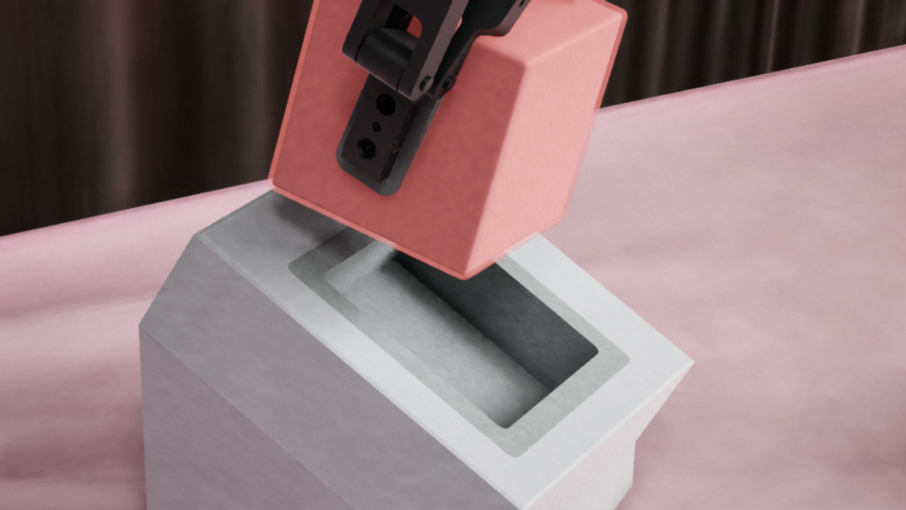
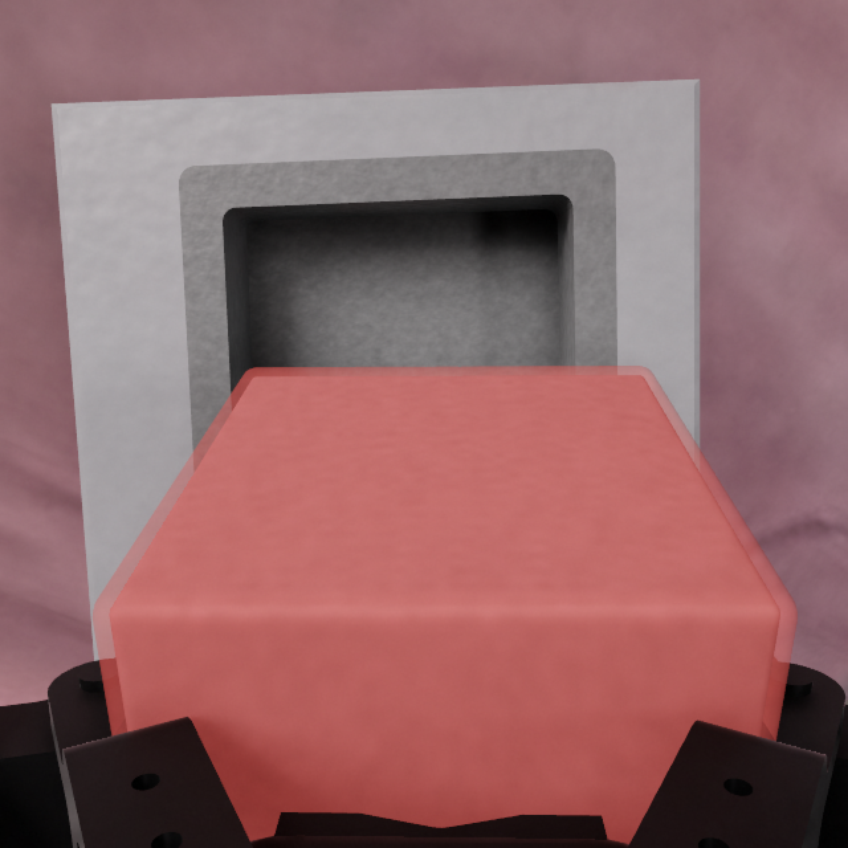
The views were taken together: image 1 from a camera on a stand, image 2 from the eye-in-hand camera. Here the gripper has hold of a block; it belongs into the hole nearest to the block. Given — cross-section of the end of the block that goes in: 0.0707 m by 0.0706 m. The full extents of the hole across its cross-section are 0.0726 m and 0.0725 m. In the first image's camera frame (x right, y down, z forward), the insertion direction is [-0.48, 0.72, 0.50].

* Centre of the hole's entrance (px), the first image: [465, 314]
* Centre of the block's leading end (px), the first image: [418, 204]
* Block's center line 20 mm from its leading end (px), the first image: [435, 145]
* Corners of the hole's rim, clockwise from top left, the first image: [319, 275], [428, 206], [602, 350], [504, 431]
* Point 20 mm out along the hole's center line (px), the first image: [496, 267]
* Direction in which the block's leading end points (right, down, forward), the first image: [-0.25, 0.87, 0.41]
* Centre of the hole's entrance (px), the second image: [401, 377]
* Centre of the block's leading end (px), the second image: [445, 542]
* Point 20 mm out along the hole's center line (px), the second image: [397, 383]
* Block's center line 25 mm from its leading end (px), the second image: [445, 623]
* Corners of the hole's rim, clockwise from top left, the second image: [219, 206], [573, 193], [578, 542], [239, 552]
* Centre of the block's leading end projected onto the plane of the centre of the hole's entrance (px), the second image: [444, 514]
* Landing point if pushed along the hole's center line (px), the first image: [380, 261]
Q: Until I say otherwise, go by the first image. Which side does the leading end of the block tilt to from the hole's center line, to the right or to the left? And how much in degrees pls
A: 16.1 deg right
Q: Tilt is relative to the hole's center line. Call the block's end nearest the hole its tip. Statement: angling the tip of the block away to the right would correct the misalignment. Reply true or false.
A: false
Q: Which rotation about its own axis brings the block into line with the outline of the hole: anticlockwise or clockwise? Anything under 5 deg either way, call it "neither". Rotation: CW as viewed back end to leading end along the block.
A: neither
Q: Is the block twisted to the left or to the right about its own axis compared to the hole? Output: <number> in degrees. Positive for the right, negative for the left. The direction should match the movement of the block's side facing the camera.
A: -1.7
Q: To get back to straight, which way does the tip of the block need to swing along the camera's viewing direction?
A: Away from the camera
